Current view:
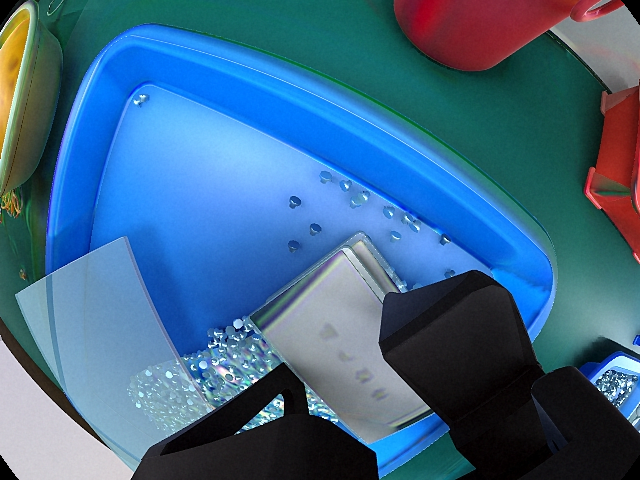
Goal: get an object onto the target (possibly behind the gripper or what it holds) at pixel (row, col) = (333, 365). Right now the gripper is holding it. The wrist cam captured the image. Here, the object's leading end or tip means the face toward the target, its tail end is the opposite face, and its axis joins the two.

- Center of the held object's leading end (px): (360, 365)
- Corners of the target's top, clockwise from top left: (262, 302), (361, 228), (452, 353), (364, 404)
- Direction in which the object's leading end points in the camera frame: [0.15, -0.11, 0.98]
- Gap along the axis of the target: 22.3 mm
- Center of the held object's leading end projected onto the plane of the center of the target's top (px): (358, 339)

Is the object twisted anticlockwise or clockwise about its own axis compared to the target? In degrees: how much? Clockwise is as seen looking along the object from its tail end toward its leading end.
0 deg

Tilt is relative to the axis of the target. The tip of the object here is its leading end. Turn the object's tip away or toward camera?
toward

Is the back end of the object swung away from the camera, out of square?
No

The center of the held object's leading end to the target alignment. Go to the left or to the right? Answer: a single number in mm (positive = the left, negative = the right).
-4.0

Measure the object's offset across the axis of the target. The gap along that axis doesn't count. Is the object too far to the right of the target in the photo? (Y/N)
N

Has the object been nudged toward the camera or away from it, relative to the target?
Away from it

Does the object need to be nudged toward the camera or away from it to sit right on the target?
Toward it
